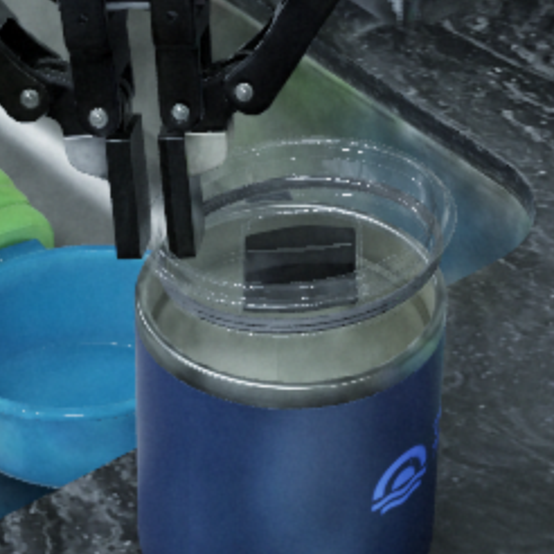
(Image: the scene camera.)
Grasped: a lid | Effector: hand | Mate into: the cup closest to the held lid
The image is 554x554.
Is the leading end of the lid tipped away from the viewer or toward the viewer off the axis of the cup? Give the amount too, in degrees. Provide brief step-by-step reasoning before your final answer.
Leading end at (302, 264)
10 mm back along its center line: (299, 234)
If it were straight, that would be at (303, 236)
The difference has a component of 2.0 px away from the viewer
At about 2.08 px/mm, that's 2.0 / 2.08 = 1.0 mm
Its upper end leans asin(1.0 / 10) = 6° that way, so its leading end points toward the viewer
Final answer: 6 degrees toward

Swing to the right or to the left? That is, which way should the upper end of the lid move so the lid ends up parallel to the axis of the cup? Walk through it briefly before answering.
Leading end at (302, 264)
10 mm back along its center line: (299, 234)
If it were straight, that would be at (303, 236)
The difference has a component of 3.6 px to the left
At about 3.52 px/mm, that's 3.6 / 3.52 = 1.0 mm
Its upper end leans asin(1.0 / 10) = 6° that way, so its leading end points to the right
Final answer: right
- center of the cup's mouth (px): (292, 288)
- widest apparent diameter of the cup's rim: 290 px
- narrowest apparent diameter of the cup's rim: 176 px
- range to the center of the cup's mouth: 79.4 cm
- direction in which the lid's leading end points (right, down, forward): [0.00, 0.86, 0.50]
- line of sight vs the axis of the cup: 52 degrees
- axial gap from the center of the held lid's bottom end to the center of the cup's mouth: 6.8 mm
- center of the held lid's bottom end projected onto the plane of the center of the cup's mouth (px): (302, 282)
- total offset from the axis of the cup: 4.1 mm
